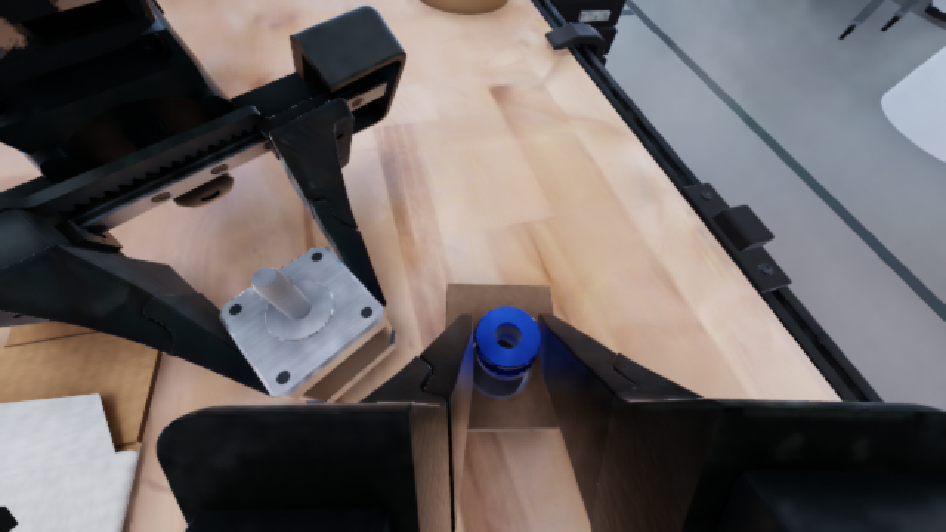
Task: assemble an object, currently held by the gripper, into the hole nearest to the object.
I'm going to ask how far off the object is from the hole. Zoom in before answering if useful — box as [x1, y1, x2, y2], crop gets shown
[420, 280, 570, 430]
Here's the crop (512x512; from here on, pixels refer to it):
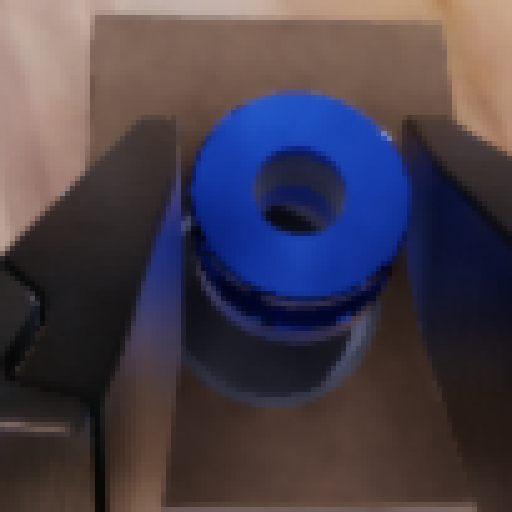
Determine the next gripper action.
Tilt the object's tail end 6.1° right and 5.4° down in the image, pivoting on its lower end. Shift the object 1 mm left and 2 mm down in the image. Then push it straight in.
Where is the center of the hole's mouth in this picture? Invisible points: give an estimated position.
[268, 283]
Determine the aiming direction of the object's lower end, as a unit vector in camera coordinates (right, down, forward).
[0.03, 0.57, 0.82]
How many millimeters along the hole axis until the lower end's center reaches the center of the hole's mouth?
Can't tell exactly when looking along the axis: probably 0 to 12 mm. A look from the side would help.
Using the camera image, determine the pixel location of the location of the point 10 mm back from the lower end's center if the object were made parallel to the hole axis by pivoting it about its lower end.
[309, 216]
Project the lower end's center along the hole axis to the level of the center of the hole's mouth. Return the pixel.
[278, 261]
